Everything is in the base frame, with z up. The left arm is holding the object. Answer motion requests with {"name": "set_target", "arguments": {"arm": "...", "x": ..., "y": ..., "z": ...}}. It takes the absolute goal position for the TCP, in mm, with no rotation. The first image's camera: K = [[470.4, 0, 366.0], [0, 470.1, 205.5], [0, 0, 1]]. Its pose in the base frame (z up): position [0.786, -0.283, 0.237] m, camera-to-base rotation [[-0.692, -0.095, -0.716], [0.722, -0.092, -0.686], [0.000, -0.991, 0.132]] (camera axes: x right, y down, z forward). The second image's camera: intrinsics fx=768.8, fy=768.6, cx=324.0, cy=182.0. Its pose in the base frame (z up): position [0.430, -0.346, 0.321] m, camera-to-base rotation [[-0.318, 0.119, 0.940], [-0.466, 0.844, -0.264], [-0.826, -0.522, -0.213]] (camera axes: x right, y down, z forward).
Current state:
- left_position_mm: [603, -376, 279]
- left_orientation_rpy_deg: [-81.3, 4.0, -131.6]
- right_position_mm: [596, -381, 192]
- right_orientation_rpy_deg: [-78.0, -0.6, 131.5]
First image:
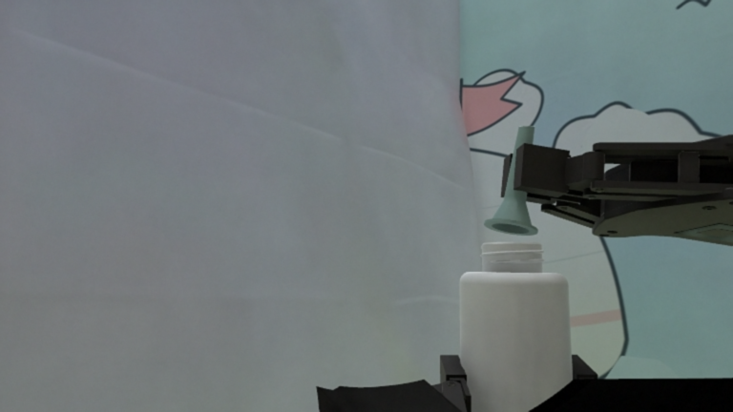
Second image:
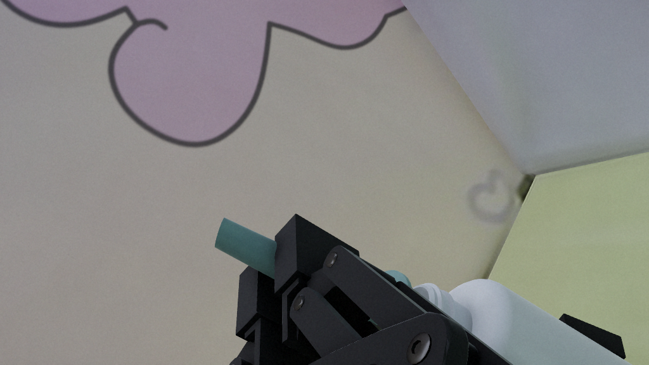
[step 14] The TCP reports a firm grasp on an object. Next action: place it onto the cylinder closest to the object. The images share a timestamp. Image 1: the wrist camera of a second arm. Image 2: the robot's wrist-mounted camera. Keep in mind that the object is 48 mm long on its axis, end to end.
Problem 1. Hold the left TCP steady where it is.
{"name": "set_target", "arguments": {"arm": "left", "x": 603, "y": -376, "z": 279}}

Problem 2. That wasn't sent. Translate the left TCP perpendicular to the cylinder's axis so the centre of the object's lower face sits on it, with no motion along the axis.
{"name": "set_target", "arguments": {"arm": "left", "x": 603, "y": -376, "z": 279}}
